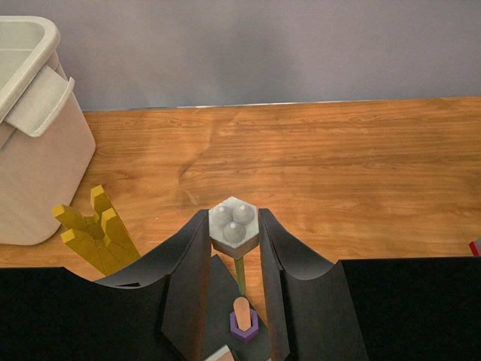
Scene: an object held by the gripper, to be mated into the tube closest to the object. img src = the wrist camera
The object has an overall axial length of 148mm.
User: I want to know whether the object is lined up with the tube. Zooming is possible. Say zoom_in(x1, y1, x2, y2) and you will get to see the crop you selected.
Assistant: zoom_in(200, 250, 300, 350)
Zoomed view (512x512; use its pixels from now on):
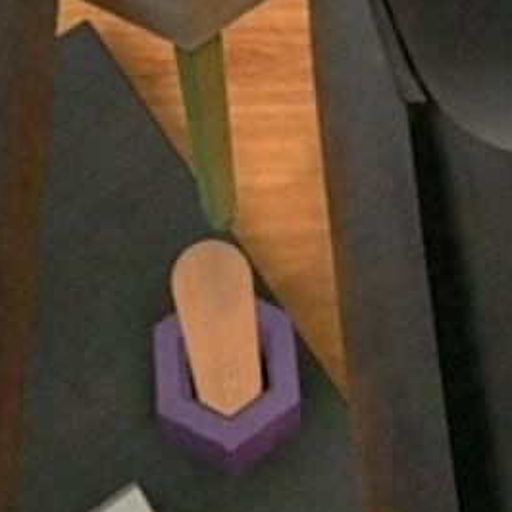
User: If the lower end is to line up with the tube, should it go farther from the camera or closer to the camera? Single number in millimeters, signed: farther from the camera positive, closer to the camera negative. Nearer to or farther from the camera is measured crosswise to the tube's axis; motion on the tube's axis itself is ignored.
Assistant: -2.2
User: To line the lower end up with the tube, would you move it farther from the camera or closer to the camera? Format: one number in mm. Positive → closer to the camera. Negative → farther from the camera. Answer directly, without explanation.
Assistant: 2.2
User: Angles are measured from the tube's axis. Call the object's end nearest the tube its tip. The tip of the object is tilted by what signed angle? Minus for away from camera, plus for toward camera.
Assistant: -6.8°
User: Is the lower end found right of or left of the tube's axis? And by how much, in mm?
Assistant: right, 2.8 mm
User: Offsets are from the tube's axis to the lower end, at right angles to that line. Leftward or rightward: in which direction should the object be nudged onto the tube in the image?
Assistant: Leftward
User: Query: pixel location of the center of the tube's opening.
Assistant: [211, 280]
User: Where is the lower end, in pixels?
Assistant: [221, 216]
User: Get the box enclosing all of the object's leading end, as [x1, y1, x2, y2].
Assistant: [206, 201, 235, 231]
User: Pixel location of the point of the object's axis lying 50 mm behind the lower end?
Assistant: [210, 136]
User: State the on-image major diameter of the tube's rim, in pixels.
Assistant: 69 px
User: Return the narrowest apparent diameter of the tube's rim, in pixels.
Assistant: 66 px
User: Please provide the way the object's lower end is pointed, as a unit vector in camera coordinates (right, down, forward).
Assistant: [0.03, 0.49, 0.87]
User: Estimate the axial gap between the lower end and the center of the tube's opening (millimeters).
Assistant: 24.0 mm
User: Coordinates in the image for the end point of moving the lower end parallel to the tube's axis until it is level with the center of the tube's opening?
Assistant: [227, 263]
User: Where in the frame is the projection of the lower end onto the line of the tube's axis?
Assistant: [204, 234]
